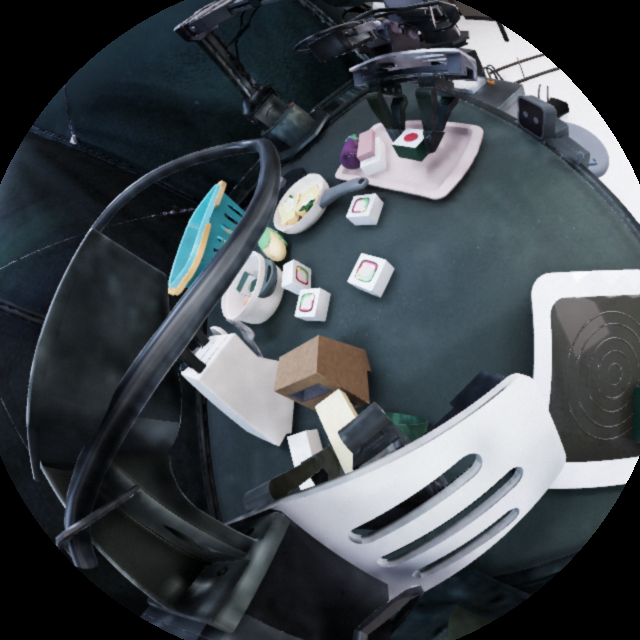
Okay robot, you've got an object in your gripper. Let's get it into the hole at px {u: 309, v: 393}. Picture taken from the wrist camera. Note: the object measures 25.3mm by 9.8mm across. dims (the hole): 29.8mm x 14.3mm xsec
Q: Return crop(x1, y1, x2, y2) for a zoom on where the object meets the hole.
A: crop(270, 320, 410, 460)
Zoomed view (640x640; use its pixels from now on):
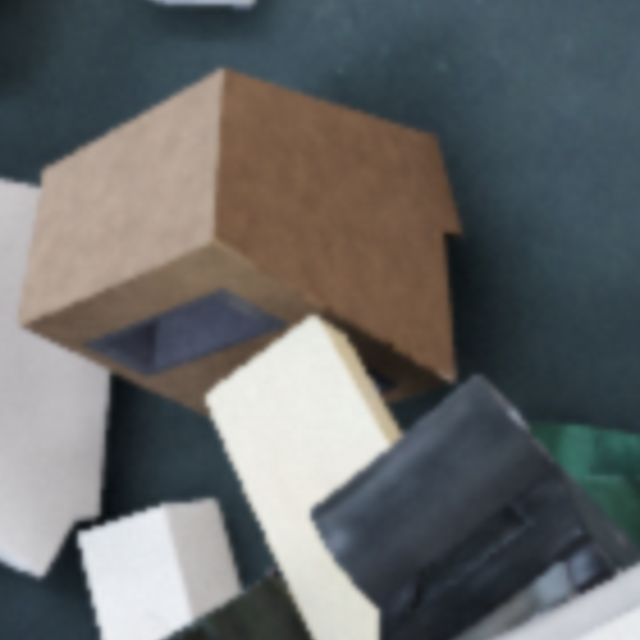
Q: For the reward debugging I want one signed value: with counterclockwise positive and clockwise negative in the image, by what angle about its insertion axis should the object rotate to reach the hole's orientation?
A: 8°
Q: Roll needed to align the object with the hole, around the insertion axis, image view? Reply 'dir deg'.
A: ccw 8
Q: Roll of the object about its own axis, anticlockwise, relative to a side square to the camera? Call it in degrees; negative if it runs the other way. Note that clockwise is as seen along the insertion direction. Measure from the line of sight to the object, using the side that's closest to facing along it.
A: 20
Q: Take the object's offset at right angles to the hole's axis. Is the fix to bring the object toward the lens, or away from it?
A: Away from the lens, 7 mm.
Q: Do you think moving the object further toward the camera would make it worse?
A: Yes
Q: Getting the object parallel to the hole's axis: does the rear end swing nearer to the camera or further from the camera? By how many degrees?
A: 11° further
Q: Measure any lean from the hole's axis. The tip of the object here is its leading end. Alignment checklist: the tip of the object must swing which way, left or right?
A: right
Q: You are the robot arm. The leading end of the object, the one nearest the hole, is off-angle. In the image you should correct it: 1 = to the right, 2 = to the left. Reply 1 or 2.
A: 1
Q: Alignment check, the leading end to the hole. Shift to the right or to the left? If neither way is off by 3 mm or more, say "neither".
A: left
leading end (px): (273, 363)
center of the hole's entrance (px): (182, 336)
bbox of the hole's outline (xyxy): [99, 297, 269, 369]
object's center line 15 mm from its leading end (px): (306, 429)
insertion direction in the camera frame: [0.04, -0.71, 0.70]
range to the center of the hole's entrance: 20.5 cm
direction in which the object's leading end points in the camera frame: [-0.34, -0.54, 0.77]
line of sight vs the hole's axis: 63°
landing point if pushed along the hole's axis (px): (274, 324)
